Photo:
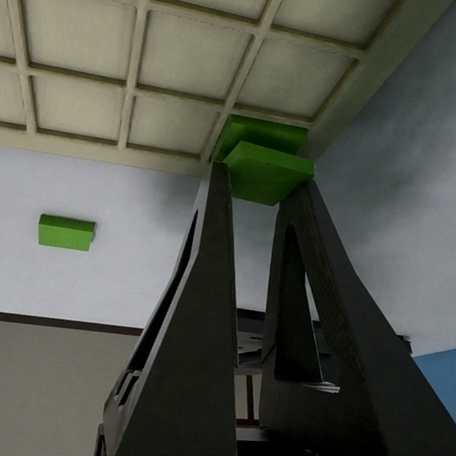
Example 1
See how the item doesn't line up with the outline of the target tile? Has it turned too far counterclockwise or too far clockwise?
clockwise

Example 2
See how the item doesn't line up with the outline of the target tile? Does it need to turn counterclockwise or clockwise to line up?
counterclockwise

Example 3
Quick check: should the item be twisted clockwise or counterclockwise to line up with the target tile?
counterclockwise

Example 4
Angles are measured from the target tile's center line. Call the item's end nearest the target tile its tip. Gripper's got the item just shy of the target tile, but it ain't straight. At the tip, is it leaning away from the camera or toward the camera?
Toward

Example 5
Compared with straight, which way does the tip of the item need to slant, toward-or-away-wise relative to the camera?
Away from the camera

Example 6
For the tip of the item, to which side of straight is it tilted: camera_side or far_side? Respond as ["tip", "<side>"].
["tip", "camera_side"]

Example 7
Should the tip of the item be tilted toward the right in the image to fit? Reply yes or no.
no
